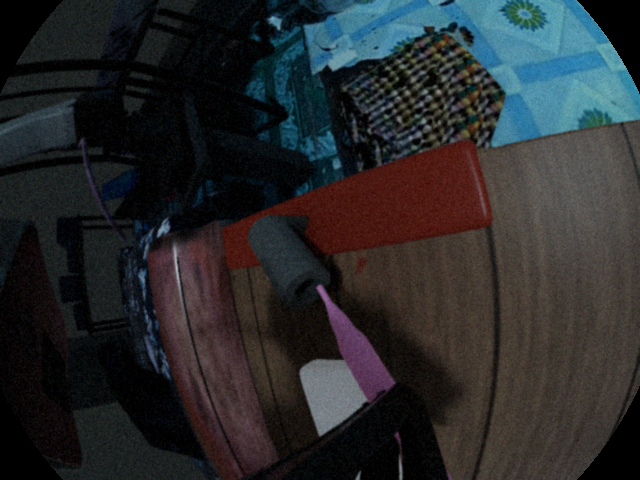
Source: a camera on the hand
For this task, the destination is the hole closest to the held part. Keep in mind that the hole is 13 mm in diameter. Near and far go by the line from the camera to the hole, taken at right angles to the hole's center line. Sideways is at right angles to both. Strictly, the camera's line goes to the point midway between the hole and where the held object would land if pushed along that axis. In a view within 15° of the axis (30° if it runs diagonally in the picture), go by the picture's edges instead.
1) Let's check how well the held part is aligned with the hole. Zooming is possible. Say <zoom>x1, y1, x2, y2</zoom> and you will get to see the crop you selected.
<zoom>250, 230, 410, 390</zoom>
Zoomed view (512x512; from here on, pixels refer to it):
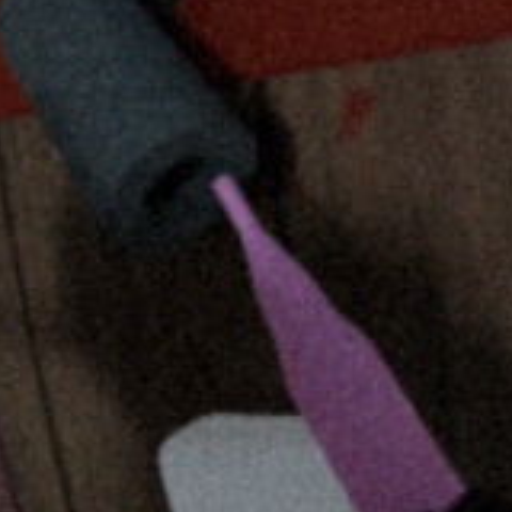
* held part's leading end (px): (222, 181)
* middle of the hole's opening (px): (183, 190)
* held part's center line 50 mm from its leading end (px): (415, 510)
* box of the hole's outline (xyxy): [142, 155, 223, 223]
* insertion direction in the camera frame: [-0.52, -0.55, 0.66]
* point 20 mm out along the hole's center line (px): (260, 294)
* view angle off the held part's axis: 57°
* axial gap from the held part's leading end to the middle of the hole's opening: 4 mm
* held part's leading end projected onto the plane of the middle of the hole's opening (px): (206, 161)

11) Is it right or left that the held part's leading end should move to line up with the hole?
left

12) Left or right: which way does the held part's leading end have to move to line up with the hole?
left

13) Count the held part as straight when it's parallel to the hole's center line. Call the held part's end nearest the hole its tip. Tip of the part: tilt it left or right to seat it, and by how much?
Left by 7°

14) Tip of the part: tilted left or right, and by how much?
Right by 7°

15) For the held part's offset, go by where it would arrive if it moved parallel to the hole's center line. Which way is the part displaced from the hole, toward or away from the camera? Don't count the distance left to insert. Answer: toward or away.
toward

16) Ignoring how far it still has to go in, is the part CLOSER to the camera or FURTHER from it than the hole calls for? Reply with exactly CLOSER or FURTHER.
CLOSER
